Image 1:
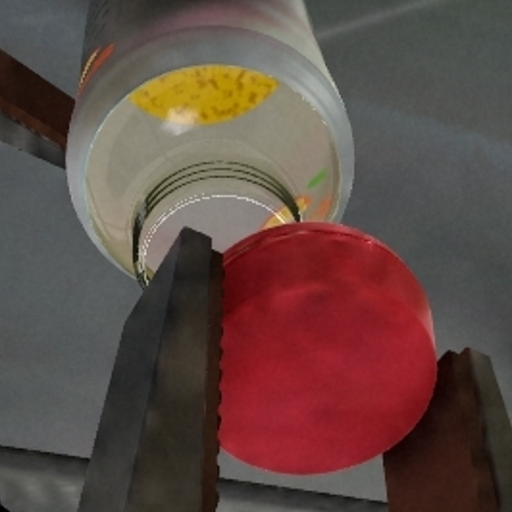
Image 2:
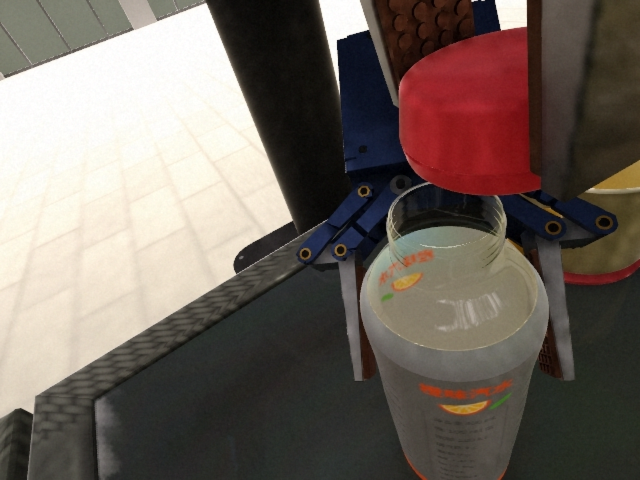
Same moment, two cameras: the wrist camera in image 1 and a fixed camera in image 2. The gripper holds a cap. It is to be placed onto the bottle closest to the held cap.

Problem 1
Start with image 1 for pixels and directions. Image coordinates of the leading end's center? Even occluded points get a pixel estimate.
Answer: (302, 318)
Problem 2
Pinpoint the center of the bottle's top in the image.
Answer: (221, 266)
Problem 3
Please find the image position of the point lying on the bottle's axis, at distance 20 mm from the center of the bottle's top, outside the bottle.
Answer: (228, 330)
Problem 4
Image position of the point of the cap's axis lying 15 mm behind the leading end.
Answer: (312, 377)
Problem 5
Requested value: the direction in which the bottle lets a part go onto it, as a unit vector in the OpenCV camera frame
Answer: [-0.08, -0.60, 0.79]
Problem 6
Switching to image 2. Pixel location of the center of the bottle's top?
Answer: (442, 210)
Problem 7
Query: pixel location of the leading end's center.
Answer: (495, 145)
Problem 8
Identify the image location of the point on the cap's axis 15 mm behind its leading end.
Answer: (498, 76)
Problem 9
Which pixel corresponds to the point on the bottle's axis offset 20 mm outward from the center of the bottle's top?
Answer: (440, 145)
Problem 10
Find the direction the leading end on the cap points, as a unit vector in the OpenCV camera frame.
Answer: [0.28, 0.71, 0.64]
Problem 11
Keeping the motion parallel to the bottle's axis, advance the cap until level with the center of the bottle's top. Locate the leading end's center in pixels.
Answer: (490, 217)
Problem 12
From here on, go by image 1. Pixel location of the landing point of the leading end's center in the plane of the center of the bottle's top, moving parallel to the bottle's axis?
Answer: (288, 252)
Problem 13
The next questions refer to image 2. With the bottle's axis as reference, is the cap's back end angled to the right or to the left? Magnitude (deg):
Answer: left, 1 degree
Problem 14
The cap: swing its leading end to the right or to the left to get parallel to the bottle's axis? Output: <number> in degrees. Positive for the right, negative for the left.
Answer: -1
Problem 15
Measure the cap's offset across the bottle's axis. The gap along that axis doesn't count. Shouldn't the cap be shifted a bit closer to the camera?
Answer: No
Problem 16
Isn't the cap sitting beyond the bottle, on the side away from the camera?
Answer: No
